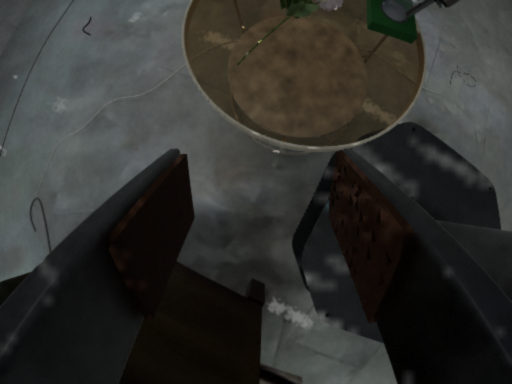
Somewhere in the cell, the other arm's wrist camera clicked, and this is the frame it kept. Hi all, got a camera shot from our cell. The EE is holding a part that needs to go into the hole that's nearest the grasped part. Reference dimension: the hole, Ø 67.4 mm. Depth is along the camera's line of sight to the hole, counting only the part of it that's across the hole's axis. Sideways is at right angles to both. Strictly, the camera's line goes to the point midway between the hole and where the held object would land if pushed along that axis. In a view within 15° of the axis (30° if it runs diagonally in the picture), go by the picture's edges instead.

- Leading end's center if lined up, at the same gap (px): [394, 10]
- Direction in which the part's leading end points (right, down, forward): [0.03, 0.03, 1.00]
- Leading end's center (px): [393, 10]
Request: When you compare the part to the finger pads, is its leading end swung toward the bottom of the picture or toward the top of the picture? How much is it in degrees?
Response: 0°
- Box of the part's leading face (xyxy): [381, 1, 405, 21]
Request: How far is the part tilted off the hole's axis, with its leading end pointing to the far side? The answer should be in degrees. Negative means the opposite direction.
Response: -1
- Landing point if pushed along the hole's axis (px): [393, 11]
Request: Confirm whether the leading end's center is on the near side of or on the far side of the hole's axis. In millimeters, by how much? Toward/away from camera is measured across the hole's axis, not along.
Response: Unclear from this view: somewhere between 9.0 mm to the near side and 9.0 mm to the far side. A closer look or another angle would help.
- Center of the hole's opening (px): [394, 10]
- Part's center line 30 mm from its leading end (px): [398, 3]
